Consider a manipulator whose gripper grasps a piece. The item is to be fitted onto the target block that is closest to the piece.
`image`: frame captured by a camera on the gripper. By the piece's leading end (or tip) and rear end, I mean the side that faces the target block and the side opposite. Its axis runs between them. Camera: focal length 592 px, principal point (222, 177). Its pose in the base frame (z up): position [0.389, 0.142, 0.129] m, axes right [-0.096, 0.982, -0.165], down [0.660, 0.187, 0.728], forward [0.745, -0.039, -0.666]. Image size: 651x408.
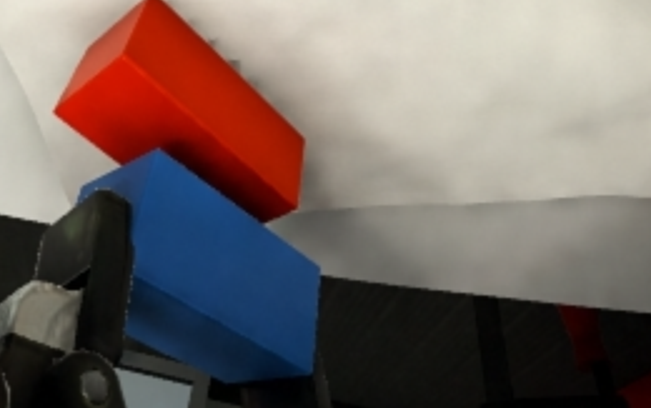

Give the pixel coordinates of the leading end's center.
(207, 227)
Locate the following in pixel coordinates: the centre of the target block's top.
(179, 164)
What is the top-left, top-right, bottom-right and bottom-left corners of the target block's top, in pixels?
(48, 113), (122, 53), (300, 210), (221, 245)
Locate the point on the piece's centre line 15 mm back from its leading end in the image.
(196, 281)
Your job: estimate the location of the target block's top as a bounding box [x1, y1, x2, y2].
[48, 53, 300, 245]
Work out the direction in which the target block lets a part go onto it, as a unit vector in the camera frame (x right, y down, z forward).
[0.17, -0.73, 0.67]
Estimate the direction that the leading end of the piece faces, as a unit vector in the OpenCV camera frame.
[0.16, -0.81, 0.57]
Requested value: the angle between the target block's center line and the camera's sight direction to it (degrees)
48
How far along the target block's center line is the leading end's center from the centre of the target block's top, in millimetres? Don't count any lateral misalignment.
8.1 mm
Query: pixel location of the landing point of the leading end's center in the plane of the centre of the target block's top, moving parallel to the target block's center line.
(212, 202)
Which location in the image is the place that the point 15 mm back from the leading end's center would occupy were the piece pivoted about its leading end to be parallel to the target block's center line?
(195, 277)
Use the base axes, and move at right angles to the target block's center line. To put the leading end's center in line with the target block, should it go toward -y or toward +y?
-y
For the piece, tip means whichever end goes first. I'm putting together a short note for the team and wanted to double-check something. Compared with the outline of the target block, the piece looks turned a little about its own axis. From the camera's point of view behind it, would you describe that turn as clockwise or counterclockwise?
Clockwise
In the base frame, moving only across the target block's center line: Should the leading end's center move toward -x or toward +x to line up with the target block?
-x
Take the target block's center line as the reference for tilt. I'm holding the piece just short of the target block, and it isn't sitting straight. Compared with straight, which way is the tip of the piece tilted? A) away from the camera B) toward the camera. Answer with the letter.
B
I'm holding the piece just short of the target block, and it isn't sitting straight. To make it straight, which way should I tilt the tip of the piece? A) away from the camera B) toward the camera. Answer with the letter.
A
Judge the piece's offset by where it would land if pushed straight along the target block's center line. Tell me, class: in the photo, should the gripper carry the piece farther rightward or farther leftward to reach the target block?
It should carry it farther leftward.
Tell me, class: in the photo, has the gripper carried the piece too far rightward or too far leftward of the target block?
It has carried it too far rightward.
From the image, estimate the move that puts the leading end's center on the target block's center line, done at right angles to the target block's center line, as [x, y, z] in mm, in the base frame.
[-12.3, -9.4, 0.0]
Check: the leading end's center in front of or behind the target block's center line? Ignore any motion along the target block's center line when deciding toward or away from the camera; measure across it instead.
Behind
